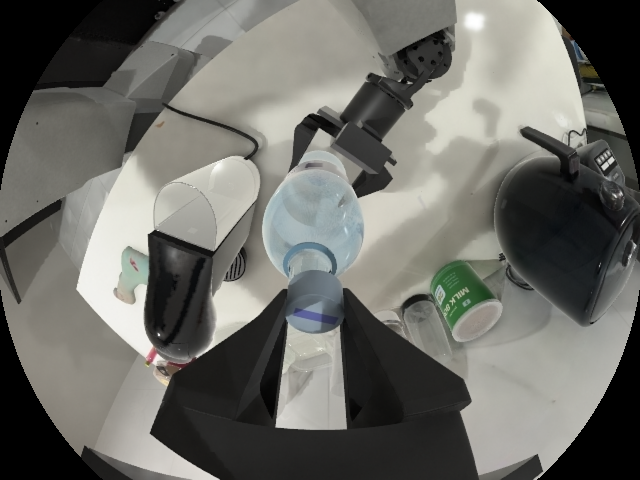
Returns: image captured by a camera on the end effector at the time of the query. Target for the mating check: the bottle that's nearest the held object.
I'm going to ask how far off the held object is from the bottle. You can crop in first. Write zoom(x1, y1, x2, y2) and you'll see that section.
zoom(250, 230, 360, 340)
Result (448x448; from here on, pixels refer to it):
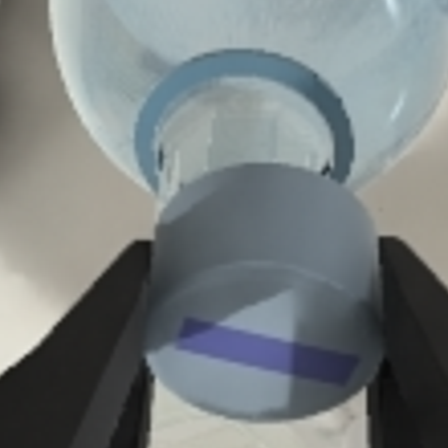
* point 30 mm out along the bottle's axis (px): (220, 411)
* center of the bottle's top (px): (236, 232)
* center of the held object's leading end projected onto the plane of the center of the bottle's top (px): (267, 224)
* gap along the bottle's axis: 5.4 mm
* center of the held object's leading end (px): (265, 252)
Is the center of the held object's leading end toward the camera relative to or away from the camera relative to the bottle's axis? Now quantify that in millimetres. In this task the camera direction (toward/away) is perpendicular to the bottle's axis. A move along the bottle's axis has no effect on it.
toward, 1.8 mm
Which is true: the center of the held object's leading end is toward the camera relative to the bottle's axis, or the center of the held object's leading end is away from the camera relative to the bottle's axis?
toward
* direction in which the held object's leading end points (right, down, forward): [0.00, -0.49, 0.87]
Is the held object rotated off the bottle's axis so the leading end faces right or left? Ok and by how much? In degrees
left, 0.8°
